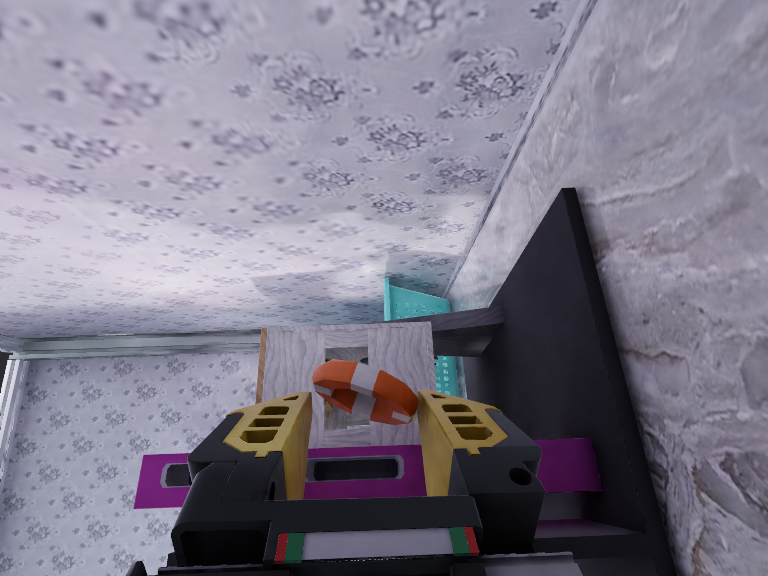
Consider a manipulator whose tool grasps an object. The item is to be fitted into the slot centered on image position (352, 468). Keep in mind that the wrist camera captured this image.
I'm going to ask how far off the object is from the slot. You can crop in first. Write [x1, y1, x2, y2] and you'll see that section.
[270, 280, 500, 510]
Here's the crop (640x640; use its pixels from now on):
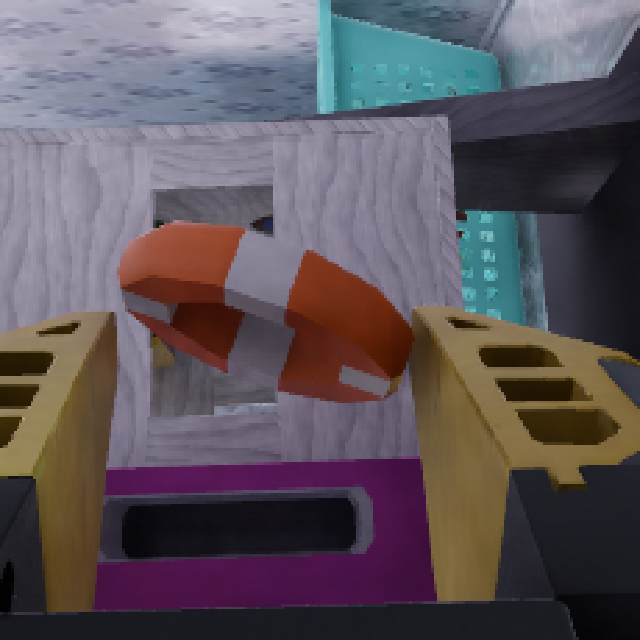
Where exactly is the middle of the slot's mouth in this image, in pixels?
[229, 524]
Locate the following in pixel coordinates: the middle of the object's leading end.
[261, 359]
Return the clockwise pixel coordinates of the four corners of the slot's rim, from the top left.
[100, 499], [358, 489], [360, 549], [97, 560]
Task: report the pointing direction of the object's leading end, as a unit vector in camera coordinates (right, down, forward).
[-0.05, 0.53, 0.85]
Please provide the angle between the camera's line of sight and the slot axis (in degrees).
4 deg
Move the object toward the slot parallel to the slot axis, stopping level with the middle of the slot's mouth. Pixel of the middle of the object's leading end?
[267, 378]
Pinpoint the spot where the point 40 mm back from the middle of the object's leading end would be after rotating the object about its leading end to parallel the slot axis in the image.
[248, 315]
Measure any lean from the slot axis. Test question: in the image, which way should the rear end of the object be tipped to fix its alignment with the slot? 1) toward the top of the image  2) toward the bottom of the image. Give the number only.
2
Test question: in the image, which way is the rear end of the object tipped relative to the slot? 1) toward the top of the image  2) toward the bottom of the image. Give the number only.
1
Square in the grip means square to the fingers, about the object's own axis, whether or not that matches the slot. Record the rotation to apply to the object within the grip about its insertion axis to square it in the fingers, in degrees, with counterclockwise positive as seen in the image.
+20°
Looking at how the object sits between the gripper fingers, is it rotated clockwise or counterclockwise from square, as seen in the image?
Clockwise
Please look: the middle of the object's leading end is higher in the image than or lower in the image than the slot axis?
Higher
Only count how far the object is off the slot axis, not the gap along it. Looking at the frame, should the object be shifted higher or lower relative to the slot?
Lower
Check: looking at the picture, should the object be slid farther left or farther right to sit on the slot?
Farther left
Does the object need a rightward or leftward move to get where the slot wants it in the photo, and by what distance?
Leftward, 6.5 mm
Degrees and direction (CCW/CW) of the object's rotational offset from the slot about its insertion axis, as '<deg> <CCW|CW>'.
20 CW
